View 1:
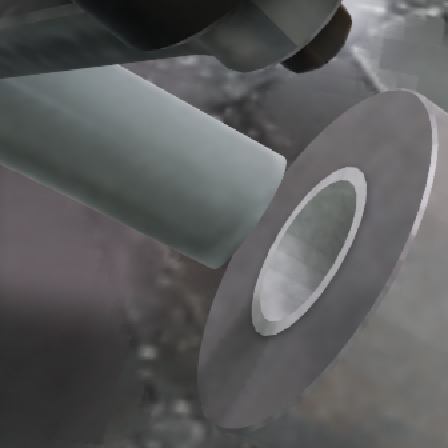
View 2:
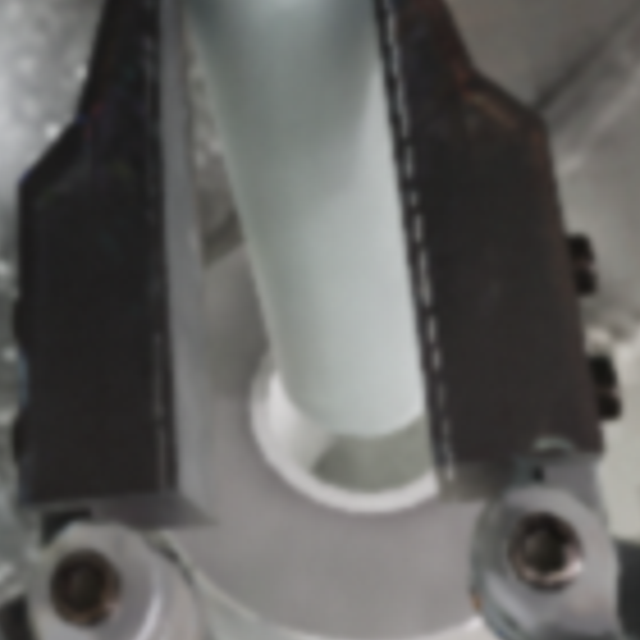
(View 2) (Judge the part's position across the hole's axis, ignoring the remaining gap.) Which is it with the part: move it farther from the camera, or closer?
Move it farther from the camera, 0.9 mm.
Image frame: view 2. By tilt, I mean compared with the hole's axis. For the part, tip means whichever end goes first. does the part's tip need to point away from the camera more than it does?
yes
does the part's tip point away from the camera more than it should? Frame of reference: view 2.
no
